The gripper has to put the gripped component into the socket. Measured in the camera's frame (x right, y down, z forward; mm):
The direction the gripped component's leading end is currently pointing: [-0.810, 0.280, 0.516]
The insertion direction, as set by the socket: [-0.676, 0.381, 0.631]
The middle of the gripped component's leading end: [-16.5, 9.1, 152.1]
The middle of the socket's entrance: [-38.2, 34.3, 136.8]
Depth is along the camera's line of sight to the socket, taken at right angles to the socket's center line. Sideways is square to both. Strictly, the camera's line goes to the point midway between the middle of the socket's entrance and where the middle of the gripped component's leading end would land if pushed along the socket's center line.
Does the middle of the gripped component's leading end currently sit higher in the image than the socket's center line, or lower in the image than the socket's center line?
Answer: Higher

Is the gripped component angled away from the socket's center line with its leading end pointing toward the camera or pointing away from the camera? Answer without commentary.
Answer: Toward

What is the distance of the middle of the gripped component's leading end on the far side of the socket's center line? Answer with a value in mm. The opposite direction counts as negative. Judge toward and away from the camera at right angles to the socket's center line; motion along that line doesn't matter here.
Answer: 30.8

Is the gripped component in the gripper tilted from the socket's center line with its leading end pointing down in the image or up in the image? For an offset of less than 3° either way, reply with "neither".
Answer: Up
